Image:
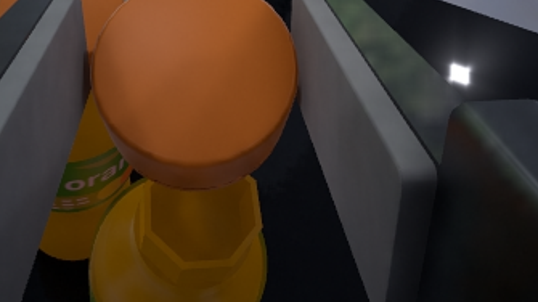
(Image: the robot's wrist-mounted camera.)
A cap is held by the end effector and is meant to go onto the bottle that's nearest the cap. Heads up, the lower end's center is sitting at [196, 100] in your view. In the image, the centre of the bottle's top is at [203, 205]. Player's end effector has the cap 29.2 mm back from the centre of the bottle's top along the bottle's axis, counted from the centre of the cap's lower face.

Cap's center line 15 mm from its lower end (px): [195, 68]
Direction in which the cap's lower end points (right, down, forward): [-0.04, 0.45, 0.89]
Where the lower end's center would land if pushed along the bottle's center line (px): [177, 165]
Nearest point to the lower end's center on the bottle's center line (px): [229, 147]

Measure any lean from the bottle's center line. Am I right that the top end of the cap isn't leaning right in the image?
Yes

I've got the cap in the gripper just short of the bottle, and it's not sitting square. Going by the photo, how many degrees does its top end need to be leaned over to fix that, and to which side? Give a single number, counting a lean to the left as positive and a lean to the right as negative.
-5°

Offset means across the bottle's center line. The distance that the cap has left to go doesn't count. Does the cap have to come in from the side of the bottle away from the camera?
Yes

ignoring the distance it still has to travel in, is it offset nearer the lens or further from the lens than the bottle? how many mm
further from the lens, 7 mm

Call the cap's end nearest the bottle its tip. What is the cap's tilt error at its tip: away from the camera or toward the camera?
The tip is off by 13° away from the camera.

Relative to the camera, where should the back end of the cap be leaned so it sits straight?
Away from the camera
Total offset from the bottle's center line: 11 mm
